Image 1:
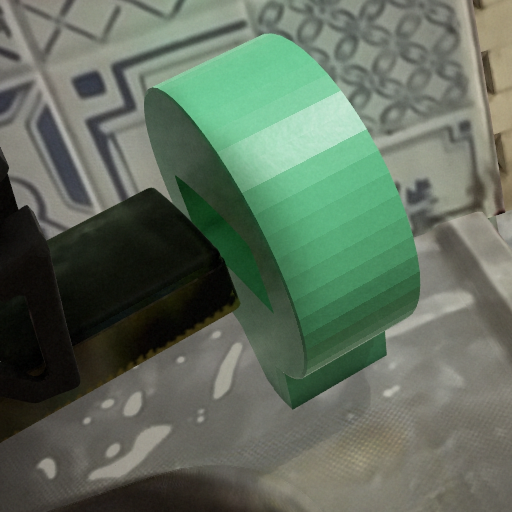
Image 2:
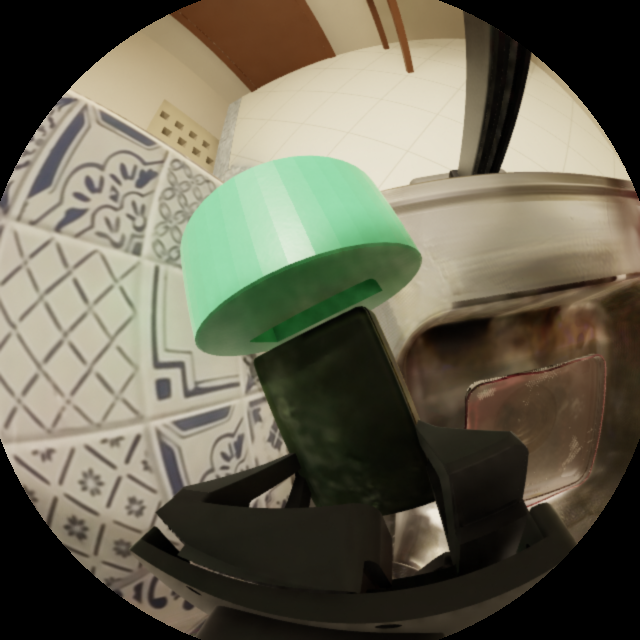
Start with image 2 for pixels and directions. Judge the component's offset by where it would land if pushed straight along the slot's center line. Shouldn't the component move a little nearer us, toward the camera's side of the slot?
Yes
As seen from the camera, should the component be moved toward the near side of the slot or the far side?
near
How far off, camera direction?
2.1 mm too far from the camera.
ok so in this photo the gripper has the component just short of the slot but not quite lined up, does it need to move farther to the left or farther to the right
farther to the right
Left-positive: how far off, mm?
6.2 mm
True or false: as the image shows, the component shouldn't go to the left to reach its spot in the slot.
True
